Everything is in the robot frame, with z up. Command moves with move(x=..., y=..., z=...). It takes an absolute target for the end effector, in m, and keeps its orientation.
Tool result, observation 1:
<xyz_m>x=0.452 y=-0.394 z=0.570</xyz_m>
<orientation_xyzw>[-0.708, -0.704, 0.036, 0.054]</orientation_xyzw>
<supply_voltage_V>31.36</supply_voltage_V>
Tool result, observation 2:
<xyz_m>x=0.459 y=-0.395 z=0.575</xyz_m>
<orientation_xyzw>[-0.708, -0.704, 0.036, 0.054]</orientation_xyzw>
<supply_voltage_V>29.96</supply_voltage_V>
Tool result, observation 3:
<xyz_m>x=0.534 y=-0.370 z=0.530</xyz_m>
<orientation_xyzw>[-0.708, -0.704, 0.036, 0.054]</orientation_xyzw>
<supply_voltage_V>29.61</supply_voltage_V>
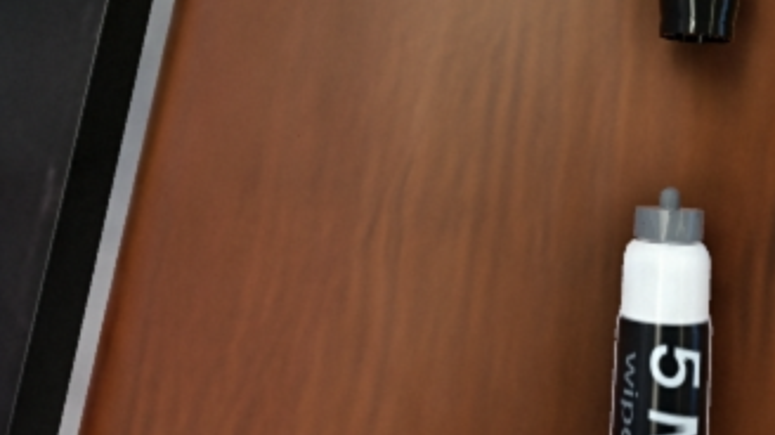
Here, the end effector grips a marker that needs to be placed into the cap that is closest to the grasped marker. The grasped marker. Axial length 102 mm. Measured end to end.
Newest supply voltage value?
29.61 V
